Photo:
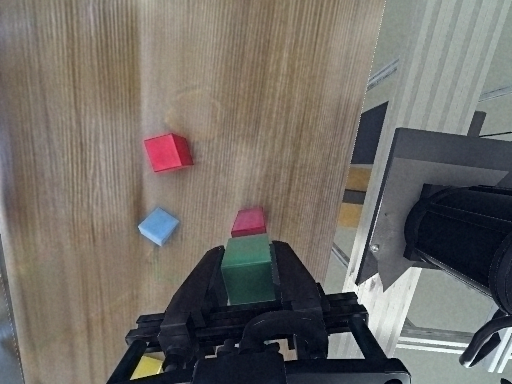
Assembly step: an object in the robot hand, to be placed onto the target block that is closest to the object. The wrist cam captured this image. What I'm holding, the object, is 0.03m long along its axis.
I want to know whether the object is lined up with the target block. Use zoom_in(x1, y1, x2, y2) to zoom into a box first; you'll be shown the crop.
zoom_in(200, 220, 300, 320)
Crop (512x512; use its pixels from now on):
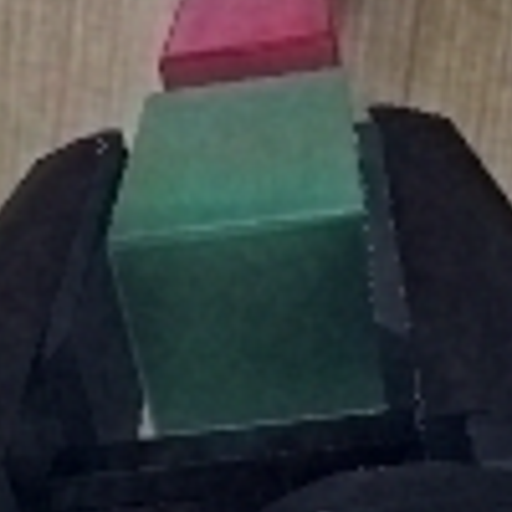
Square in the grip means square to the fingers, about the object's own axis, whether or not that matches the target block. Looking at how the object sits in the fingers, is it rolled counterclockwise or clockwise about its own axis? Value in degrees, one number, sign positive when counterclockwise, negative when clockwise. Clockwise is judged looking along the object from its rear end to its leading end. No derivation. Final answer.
+0.5
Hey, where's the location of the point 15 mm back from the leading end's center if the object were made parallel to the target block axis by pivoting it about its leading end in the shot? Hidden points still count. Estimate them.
(256,225)
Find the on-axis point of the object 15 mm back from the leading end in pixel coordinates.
(258,237)
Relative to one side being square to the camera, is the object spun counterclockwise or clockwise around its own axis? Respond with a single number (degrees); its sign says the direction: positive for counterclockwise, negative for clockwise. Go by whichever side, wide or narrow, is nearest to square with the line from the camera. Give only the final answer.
+10.7
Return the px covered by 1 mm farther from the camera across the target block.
5.7
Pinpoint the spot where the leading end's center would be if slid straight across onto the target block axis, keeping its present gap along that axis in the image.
(257,169)
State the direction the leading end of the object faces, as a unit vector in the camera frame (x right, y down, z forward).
[-0.01, -0.29, 0.96]
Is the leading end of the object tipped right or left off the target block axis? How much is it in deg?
1.0° left
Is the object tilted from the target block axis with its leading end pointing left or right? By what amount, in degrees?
1.0° left
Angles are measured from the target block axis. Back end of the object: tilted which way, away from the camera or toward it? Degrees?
Away from the camera, 6.4°
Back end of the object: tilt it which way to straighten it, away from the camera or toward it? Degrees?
Toward the camera, 6.4°
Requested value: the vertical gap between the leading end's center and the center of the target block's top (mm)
11.1
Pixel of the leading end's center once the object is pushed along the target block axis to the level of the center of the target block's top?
(263,126)
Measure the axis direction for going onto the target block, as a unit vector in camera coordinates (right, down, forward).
[0.00, -0.18, 0.98]
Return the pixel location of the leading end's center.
(260,163)
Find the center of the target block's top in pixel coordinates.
(260,131)
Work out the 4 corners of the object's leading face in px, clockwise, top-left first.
(144,90), (346,63), (370,232), (181,256)
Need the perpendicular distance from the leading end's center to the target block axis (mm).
1.1
